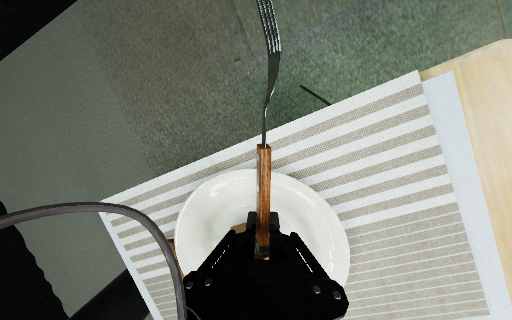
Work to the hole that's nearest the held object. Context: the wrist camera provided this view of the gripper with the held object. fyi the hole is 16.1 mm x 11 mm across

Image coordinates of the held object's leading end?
[262, 241]

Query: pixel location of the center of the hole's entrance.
[263, 247]

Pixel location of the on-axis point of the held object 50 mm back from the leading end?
[263, 200]

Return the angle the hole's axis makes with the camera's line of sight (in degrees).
54°

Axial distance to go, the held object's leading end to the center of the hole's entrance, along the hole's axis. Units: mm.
4 mm

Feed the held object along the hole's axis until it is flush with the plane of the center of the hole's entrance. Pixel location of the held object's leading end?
[263, 245]

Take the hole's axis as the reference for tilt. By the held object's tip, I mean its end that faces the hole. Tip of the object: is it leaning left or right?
Left.

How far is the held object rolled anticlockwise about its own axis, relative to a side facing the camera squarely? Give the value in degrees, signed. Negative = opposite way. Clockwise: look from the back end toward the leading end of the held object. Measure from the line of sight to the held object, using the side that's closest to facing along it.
16

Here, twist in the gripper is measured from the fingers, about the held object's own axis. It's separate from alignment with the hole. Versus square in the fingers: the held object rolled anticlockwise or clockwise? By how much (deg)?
anticlockwise, 16°

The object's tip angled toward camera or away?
away

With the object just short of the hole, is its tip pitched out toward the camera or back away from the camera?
Back away from the camera
